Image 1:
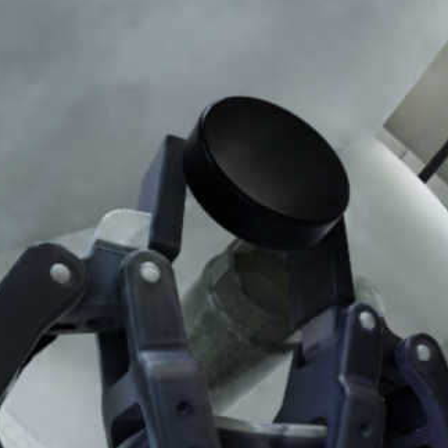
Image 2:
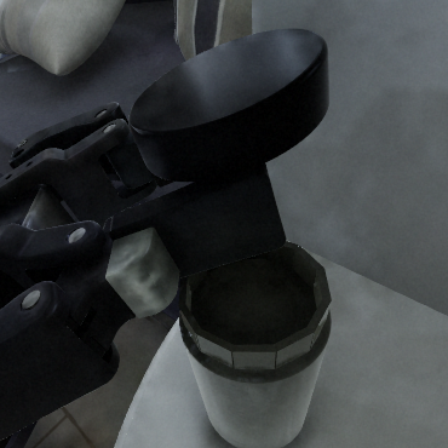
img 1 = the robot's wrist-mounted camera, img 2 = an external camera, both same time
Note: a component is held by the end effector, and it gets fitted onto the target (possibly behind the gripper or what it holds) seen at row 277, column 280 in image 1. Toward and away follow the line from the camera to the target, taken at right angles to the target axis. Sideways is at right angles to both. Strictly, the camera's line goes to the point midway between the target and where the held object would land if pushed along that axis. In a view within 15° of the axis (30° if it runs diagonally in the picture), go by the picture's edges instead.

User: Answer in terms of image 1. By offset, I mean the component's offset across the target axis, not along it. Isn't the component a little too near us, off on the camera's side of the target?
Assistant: Yes
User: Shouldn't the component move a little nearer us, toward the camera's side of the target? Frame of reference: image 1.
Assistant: No
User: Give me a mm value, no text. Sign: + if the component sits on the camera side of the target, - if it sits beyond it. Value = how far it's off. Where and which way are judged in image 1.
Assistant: 16.3
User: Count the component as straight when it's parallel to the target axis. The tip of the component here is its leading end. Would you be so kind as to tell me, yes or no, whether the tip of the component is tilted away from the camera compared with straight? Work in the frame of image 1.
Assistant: Yes
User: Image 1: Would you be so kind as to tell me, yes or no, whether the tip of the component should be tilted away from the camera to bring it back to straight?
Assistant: No
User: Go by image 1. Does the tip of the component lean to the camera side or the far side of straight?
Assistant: It leans to the far side, by 10°.
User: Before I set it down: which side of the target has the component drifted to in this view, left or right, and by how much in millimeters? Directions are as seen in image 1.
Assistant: Left, 23.0 millimeters
